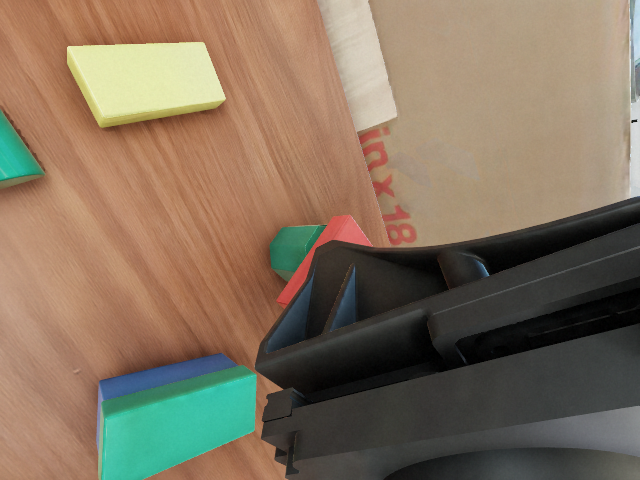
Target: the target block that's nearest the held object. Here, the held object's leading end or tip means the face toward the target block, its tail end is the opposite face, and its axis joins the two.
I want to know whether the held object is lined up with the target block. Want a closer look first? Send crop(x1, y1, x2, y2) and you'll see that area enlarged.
crop(210, 190, 370, 350)
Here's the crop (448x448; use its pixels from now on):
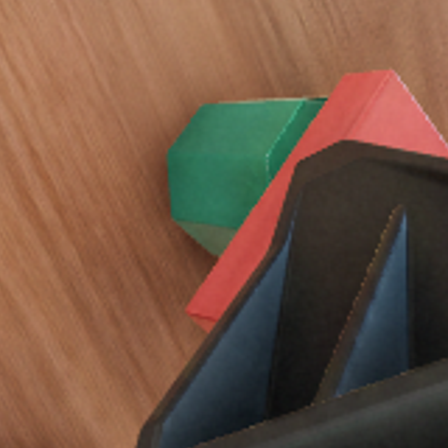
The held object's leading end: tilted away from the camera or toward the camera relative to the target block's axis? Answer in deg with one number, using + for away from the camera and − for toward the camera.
0
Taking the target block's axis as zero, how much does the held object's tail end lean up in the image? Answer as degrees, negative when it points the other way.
1
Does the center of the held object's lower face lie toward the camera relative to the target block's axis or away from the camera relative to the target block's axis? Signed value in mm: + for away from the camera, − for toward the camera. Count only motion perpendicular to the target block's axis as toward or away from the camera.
-10.4
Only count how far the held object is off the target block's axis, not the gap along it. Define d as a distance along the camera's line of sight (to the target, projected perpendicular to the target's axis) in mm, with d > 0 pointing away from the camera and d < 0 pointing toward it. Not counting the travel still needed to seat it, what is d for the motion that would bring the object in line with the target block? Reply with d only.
10.4
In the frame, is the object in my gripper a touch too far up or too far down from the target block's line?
down
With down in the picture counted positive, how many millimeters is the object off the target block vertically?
9.6 mm
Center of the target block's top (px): (337, 183)
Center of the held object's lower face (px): (310, 226)
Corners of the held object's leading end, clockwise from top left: (343, 72), (411, 160), (274, 393), (181, 311)
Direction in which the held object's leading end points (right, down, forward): [-0.66, 0.00, 0.75]
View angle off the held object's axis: 42°
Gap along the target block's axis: 4.5 mm
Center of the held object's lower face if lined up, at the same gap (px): (351, 184)
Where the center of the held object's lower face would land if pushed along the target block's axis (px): (296, 224)
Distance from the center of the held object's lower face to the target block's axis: 14.2 mm
